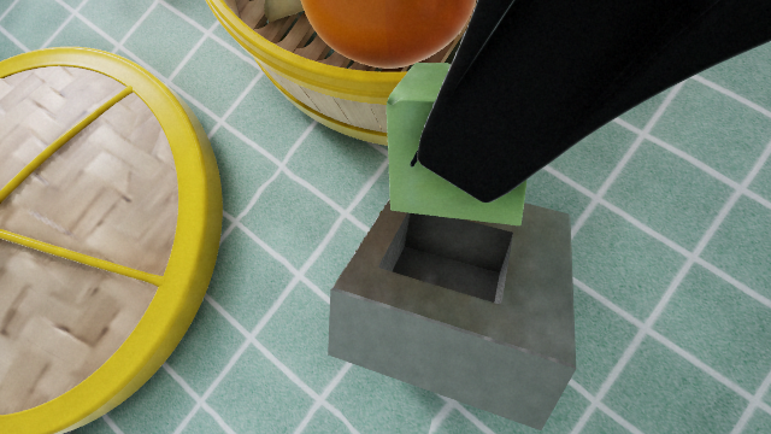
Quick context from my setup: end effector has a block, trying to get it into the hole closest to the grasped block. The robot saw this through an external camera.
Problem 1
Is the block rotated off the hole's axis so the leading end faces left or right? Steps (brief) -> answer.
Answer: Leading end at (461, 188)
10 mm back along its center line: (463, 157)
If it were straight, that would be at (468, 157)
The difference has a component of 5.3 px left
At about 3.6 px/mm, that's 5.3 / 3.6 = 1.5 mm
Its tail end leans asin(1.5 / 10) = 9° that way, so its leading end points right
So: Right
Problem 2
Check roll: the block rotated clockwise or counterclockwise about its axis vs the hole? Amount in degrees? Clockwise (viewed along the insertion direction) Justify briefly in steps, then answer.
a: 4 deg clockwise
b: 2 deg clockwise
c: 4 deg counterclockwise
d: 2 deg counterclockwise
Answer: Across its leading end, its midline runs from (404, 183) to (522, 193)
Matched to the hole, that would run from (405, 181) to (522, 195)
So it's rolled about 4° counterclockwise
So: c
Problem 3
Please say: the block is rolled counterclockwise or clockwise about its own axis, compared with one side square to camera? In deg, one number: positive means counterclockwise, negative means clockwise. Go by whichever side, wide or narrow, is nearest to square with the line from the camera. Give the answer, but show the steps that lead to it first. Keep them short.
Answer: Across its leading end, its midline runs from (404, 183) to (522, 193)
Square to the camera, that would run from (403, 185) to (522, 191)
So it's rolled about 5° clockwise
So: -5
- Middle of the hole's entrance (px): (450, 248)
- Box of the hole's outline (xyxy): [377, 205, 513, 305]
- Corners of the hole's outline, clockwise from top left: (411, 205), (513, 232), (502, 305), (377, 267)
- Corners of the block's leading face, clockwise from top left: (415, 158), (522, 166), (522, 227), (389, 213)
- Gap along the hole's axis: 23.6 mm
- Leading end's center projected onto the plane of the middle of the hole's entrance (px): (446, 250)
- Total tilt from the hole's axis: 9 deg
